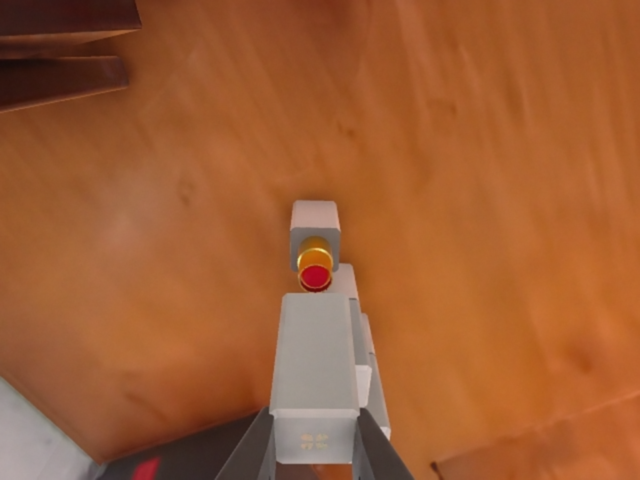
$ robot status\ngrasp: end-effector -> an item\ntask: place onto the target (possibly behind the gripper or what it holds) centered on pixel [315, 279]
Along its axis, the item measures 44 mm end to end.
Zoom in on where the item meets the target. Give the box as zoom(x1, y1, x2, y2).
zoom(200, 220, 420, 440)
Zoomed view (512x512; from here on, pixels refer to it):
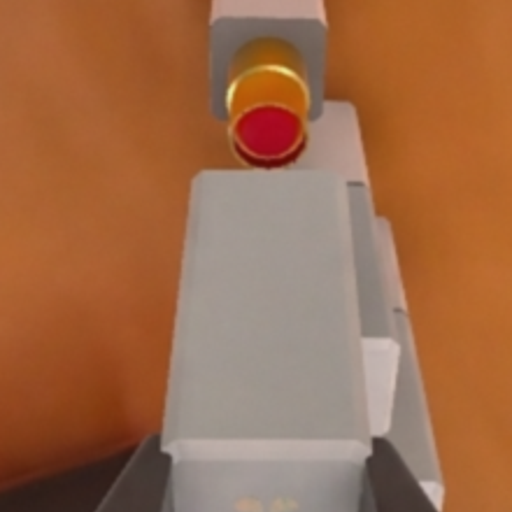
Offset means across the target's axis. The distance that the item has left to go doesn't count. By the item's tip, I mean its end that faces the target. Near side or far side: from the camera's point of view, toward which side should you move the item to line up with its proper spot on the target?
Near side
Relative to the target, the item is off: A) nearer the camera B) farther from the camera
B
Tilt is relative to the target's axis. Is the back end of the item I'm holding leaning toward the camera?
No.
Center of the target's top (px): (269, 137)
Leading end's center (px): (269, 228)
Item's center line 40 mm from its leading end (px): (266, 482)
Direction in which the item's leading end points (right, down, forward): [0.00, -0.52, 0.85]
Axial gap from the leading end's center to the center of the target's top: 21.9 mm
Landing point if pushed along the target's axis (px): (267, 147)
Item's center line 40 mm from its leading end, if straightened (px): (272, 456)
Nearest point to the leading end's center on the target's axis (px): (270, 217)
